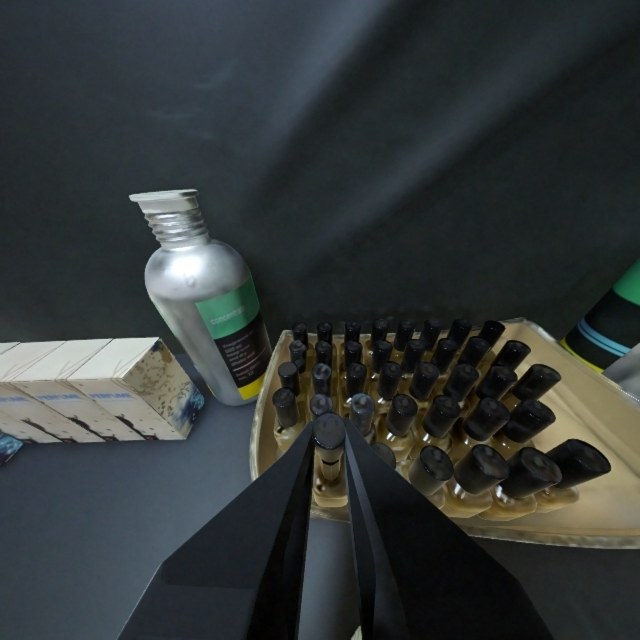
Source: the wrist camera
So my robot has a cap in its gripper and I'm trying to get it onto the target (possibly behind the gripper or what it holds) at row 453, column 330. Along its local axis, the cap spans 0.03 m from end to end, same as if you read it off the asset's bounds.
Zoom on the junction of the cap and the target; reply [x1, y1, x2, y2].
[280, 390, 380, 490]
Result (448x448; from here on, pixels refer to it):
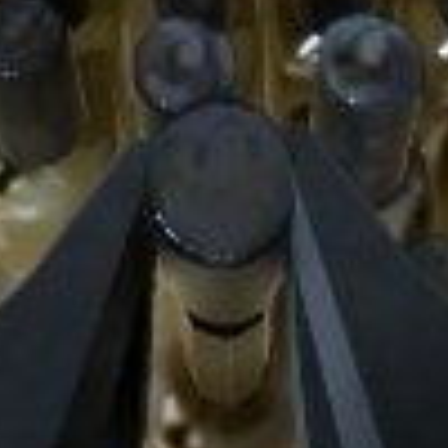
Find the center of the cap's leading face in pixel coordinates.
(223, 248)
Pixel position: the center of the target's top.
(224, 283)
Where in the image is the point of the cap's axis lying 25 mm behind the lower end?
(220, 188)
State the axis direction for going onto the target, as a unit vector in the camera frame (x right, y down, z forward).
[0.05, 0.79, 0.61]
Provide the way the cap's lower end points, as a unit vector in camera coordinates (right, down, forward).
[0.05, 0.70, 0.71]
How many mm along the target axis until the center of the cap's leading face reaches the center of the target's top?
3.5 mm
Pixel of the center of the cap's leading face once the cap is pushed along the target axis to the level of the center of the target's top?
(224, 259)
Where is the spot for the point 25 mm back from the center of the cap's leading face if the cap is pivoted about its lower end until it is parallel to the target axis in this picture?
(219, 151)
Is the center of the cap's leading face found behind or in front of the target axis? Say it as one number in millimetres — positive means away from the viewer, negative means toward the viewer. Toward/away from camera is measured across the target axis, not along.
2.6
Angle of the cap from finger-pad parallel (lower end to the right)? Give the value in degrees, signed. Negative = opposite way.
1
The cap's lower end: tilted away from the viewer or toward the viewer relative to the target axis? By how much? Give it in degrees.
Away, 8 degrees
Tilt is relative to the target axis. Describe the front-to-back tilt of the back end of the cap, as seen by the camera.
Leaning toward the camera
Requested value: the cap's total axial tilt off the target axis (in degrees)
8 degrees
